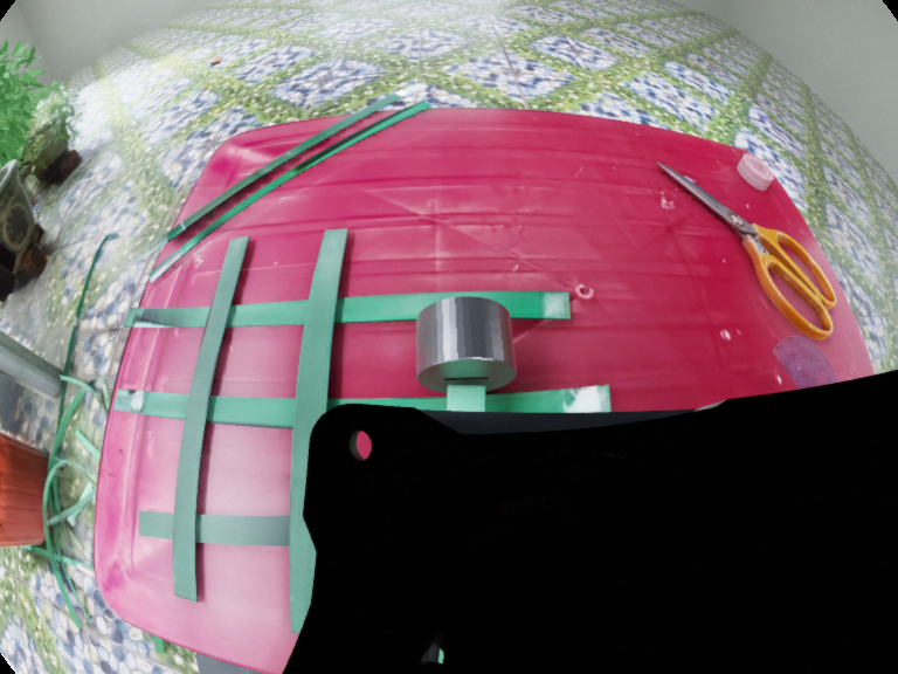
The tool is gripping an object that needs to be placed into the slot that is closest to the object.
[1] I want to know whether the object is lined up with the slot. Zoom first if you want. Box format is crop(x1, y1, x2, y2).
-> crop(420, 350, 540, 470)
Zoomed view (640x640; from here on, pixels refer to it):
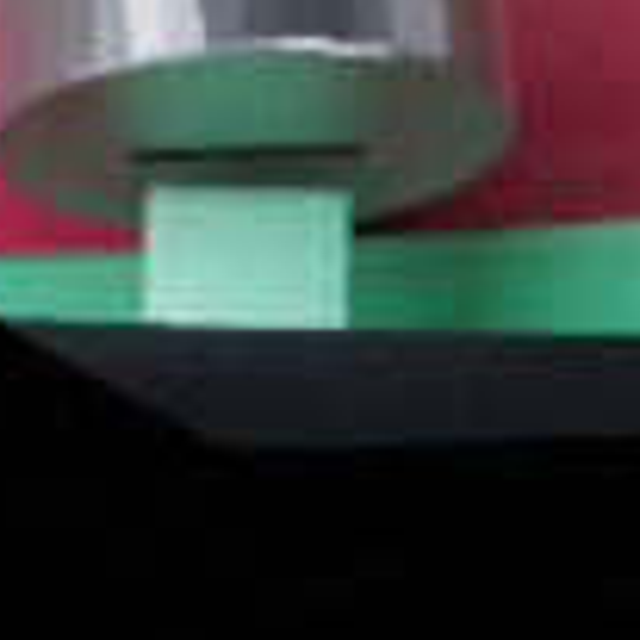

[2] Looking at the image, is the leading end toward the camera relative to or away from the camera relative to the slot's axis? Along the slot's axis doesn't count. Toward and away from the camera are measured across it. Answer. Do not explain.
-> Away

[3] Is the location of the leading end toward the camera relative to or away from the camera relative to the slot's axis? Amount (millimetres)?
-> Away, 4.0 mm

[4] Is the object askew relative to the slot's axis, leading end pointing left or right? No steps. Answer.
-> Right

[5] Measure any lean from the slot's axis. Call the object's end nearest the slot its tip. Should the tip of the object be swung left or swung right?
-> It should be swung left.

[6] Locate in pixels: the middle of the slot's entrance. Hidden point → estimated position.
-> (249, 153)

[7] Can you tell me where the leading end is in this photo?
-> (248, 189)

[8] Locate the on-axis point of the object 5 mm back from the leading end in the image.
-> (247, 249)

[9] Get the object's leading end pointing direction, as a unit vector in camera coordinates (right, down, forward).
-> [0.03, -0.90, 0.44]

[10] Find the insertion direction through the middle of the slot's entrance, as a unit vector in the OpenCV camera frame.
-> [-0.03, -0.89, 0.45]

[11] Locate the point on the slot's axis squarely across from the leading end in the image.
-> (250, 171)

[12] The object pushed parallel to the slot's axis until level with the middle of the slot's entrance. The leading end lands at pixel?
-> (247, 171)

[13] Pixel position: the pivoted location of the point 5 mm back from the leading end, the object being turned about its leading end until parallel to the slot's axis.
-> (251, 249)
